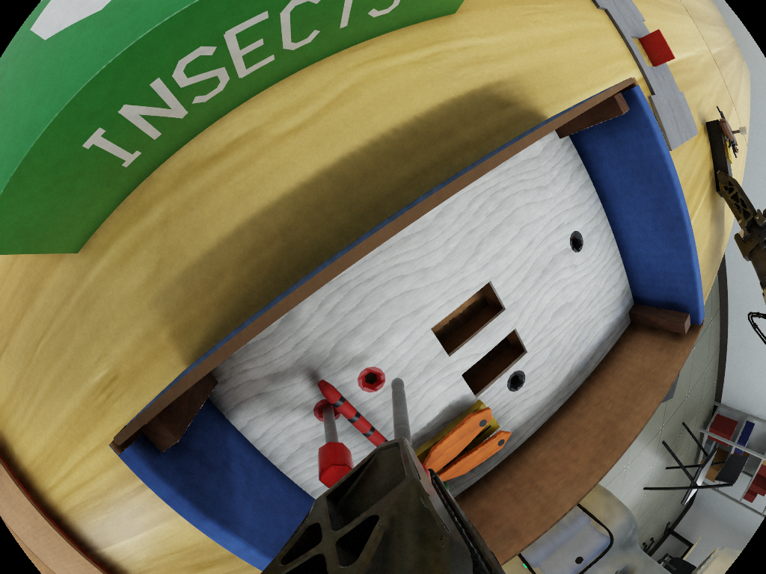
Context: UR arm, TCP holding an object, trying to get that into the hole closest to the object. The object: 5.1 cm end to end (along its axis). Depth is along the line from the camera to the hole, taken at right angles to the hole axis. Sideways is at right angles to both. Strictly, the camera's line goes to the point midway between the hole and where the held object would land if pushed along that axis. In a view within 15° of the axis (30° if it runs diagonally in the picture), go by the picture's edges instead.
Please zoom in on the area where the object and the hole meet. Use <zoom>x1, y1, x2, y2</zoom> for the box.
<zoom>330, 340, 450, 460</zoom>
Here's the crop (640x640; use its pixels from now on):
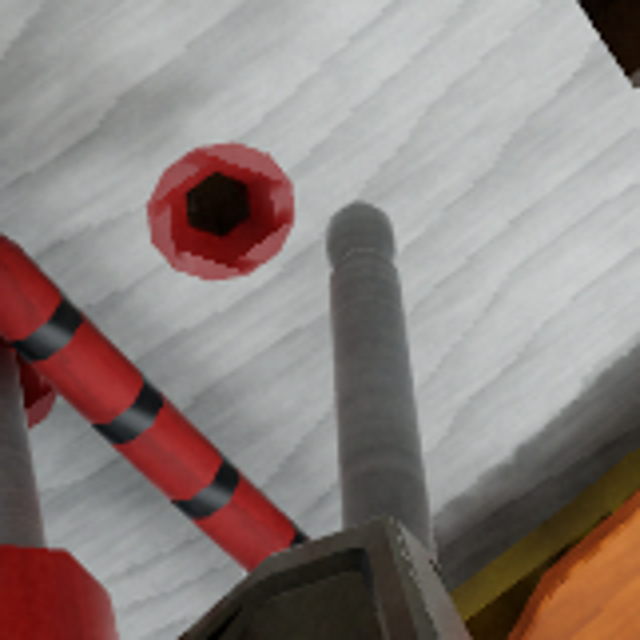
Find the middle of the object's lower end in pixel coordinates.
(357, 210)
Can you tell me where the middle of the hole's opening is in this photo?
(222, 213)
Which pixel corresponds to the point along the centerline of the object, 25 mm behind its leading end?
(382, 478)
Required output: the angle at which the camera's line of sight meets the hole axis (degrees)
24.9°
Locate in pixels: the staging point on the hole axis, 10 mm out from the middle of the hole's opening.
(251, 274)
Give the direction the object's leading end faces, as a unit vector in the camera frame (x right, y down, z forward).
[-0.01, -0.23, 0.97]
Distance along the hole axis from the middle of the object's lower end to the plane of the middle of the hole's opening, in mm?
13 mm
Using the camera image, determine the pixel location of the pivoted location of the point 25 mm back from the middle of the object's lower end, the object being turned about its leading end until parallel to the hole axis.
(499, 409)
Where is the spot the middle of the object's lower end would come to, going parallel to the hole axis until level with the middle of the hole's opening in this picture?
(306, 136)
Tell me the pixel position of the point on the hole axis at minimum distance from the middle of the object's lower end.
(262, 296)
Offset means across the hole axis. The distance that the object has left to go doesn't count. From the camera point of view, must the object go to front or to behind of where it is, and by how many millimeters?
To behind, 2 mm
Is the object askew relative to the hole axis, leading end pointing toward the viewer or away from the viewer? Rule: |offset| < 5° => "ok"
ok
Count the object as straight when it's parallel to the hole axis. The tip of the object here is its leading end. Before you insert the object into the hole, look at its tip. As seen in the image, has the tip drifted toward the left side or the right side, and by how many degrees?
The right side, 14.5 degrees
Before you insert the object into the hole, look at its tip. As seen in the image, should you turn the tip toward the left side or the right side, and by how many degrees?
The left side, 14.5 degrees
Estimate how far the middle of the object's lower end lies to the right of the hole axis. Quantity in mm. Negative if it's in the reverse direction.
+7
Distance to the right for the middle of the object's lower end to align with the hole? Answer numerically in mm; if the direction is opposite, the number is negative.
-7
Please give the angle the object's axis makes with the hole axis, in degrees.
14.6°
